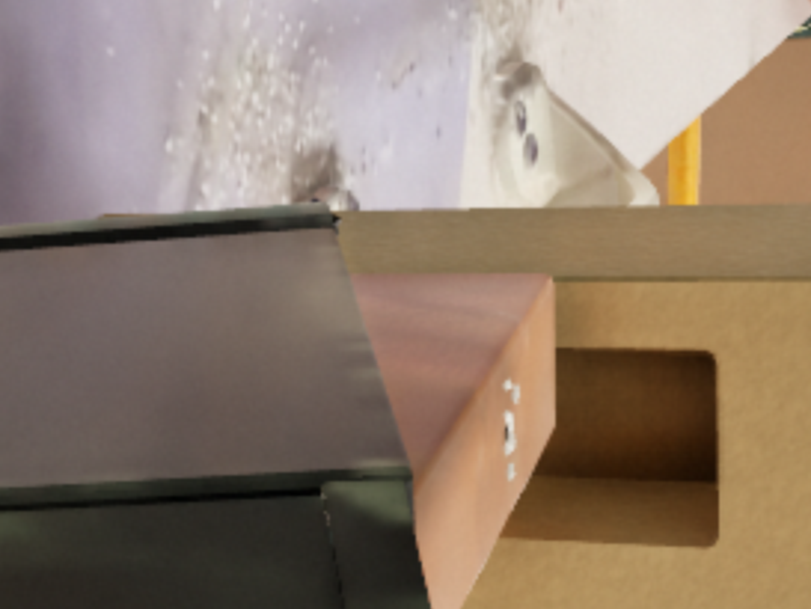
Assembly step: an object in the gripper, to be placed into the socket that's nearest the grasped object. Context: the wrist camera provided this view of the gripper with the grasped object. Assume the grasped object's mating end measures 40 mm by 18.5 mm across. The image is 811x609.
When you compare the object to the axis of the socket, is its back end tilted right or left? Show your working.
Leading end at x=375, y=353
10 mm back along its center line: x=356, y=376
If it were straight, that would be at x=347, y=377
The difference has a component of 8.8 px right
At about 8.82 px/mm, that's 8.8 / 8.82 = 1.0 mm
Its back end leans asin(1.0 / 10) = 6° that way, so its leading end points left
Answer: right
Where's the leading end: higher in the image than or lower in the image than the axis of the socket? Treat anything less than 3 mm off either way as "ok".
higher
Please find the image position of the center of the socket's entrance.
x=517, y=444
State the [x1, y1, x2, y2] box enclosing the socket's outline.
[324, 344, 719, 549]
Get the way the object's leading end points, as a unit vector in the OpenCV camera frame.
[0.37, -0.31, 0.88]
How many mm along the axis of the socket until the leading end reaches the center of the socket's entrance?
5.2 mm
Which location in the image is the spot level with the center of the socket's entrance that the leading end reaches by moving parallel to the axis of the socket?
x=388, y=342
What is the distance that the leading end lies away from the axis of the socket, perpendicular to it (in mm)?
18.7
